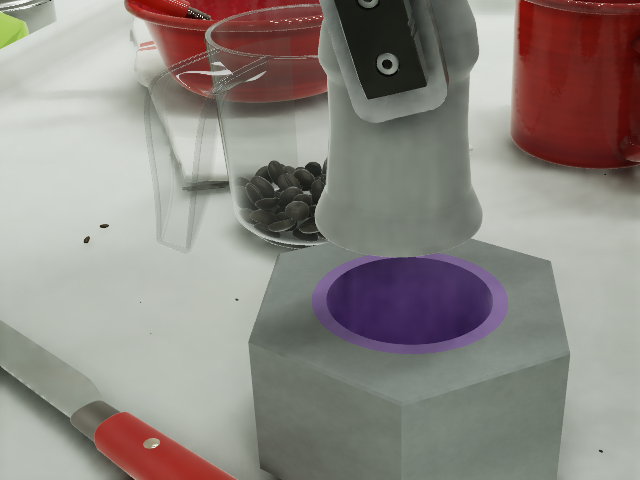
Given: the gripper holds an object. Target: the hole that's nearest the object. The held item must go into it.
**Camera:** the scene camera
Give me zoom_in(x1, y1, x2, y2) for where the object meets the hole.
zoom_in(270, 70, 580, 380)
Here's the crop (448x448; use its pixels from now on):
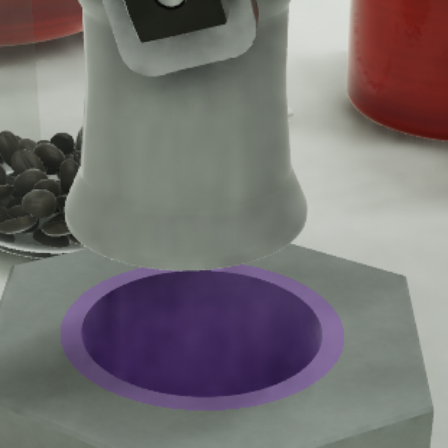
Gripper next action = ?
Move the object 3.0 mm right and 0.7 mm closer to the camera. Then guide it straight in.
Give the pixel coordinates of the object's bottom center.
(185, 215)
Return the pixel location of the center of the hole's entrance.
(200, 328)
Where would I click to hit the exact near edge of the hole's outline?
(201, 397)
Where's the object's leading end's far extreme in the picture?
(185, 166)
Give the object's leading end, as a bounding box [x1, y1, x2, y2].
[65, 166, 305, 273]
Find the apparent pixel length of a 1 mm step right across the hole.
5.2
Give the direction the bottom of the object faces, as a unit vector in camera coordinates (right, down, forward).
[0.04, 0.89, 0.46]
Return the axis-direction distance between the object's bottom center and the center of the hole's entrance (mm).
23.9 mm
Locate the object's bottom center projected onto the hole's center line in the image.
(201, 217)
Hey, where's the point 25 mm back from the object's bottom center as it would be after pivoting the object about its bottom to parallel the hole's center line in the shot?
(185, 88)
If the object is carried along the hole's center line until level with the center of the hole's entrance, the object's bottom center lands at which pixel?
(185, 326)
